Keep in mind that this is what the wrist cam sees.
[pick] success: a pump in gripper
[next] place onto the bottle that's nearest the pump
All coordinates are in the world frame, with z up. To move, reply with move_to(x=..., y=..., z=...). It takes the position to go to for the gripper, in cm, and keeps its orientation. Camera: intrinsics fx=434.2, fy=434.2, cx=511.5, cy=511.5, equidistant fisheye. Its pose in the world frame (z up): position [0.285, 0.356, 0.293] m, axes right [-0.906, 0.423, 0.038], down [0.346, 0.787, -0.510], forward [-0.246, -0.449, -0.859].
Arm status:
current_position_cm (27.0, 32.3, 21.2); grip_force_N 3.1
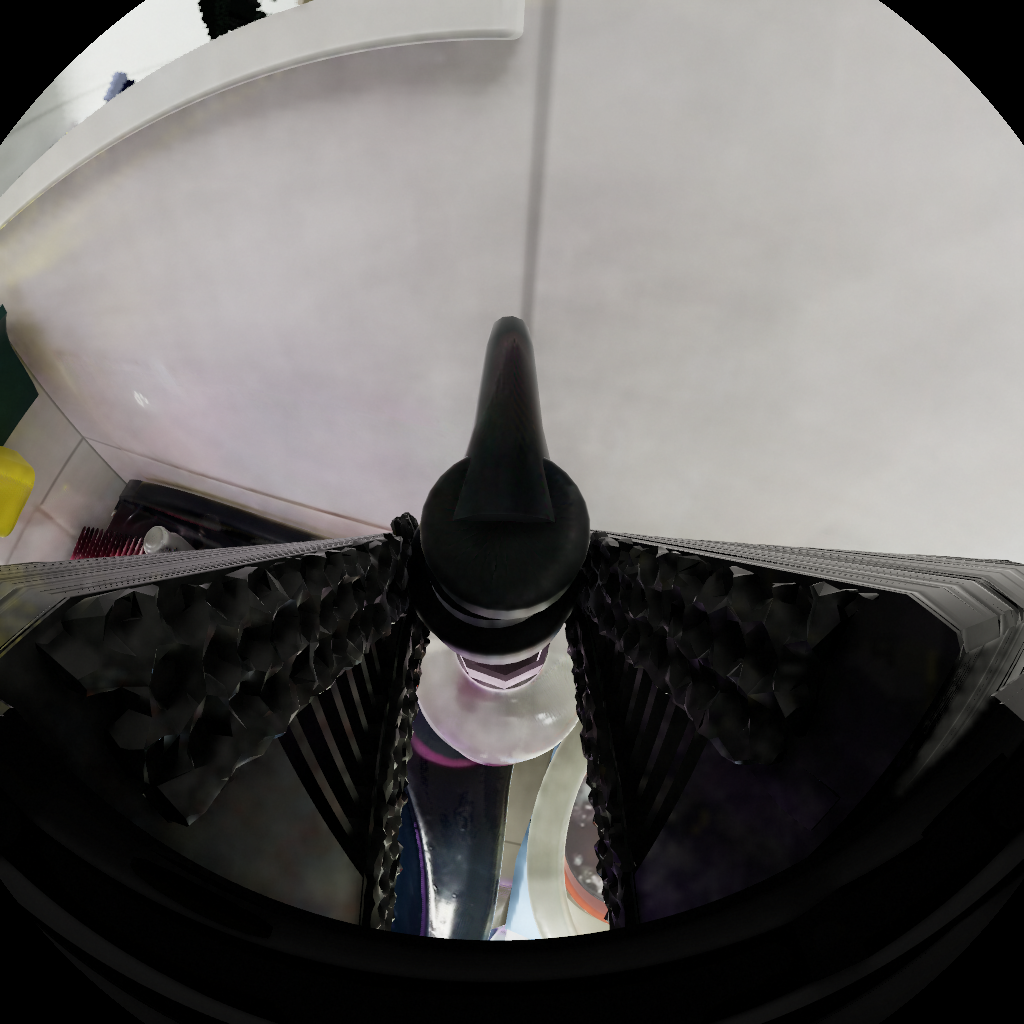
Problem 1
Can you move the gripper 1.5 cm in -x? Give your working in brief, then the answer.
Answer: Now at (27.0, 32.3, 21.2)
Move by (-1.5, 0.0, 0.0)
x: 27.0 - 1.5 = 25.5
y: 32.3 + 0.0 = 32.3
z: 21.2 + 0.0 = 21.2
Final answer: move_to(x=25.5, y=32.3, z=21.2)
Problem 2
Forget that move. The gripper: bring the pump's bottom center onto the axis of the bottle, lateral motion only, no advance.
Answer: move_to(x=27.0, y=32.7, z=21.2)
